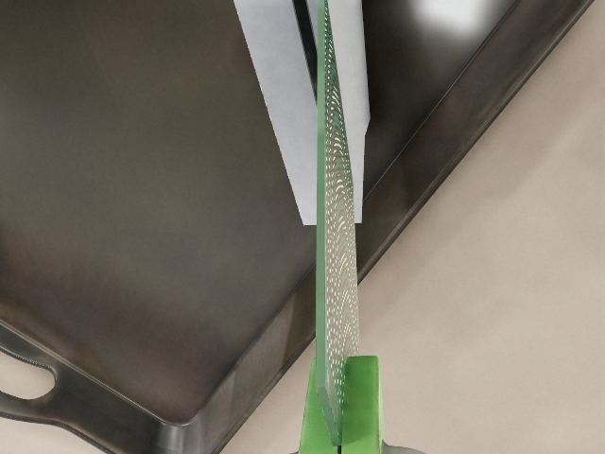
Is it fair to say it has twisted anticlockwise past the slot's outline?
No
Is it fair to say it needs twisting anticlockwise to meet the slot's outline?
Yes
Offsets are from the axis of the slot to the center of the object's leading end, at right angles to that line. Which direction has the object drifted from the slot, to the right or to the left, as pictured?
It has drifted to the right.
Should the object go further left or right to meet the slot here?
left
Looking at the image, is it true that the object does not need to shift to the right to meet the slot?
Yes
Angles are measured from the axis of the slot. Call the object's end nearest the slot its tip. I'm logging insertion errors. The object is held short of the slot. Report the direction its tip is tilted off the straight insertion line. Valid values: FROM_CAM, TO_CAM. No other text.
FROM_CAM
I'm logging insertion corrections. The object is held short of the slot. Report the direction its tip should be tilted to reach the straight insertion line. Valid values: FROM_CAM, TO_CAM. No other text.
TO_CAM
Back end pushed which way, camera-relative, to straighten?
Away from the camera.
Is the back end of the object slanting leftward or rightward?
It slants rightward.
